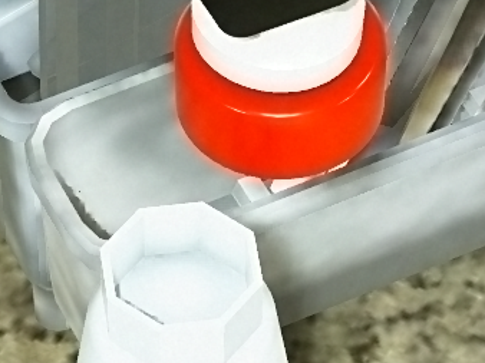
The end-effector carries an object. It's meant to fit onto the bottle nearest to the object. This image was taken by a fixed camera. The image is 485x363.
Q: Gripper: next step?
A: Move the object 15.6 mm left and 8.7 mm closer to the camera. Then push it straight on.
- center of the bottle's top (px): (181, 265)
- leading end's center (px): (279, 97)
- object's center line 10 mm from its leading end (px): (280, 56)
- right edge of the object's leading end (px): (384, 97)
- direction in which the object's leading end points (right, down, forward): [0.04, 0.60, 0.80]
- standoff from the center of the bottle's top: 33.1 mm
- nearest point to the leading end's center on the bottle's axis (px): (180, 139)
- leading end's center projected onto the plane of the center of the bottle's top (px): (275, 224)
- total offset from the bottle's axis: 17.8 mm
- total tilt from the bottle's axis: 1°
